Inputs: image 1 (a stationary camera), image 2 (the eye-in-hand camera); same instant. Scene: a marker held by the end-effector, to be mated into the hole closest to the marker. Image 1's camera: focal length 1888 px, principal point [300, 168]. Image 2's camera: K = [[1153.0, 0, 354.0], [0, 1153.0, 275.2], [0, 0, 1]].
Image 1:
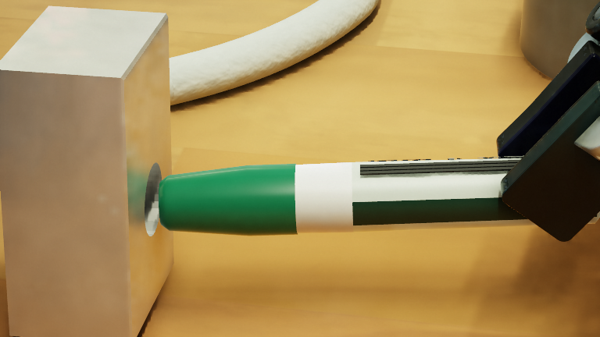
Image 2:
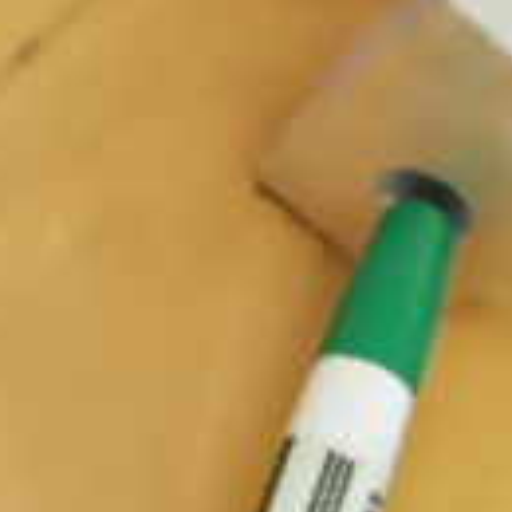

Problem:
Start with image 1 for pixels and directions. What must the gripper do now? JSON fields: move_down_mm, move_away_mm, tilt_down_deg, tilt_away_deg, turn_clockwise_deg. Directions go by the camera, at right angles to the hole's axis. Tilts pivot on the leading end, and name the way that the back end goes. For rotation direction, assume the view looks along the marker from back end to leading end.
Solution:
{"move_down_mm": -0.8, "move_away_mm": -1.6, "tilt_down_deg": 6, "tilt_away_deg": -6, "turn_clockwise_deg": 0}
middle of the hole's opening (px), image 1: [153, 199]
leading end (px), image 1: [161, 203]
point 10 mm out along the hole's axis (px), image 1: [192, 202]
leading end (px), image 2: [420, 220]
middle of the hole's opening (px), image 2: [424, 206]
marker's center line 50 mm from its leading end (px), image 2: [325, 471]
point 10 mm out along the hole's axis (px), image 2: [399, 248]
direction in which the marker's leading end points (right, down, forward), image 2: [0.32, -0.80, 0.50]
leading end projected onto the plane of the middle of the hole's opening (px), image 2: [424, 213]
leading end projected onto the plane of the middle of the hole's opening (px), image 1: [154, 202]
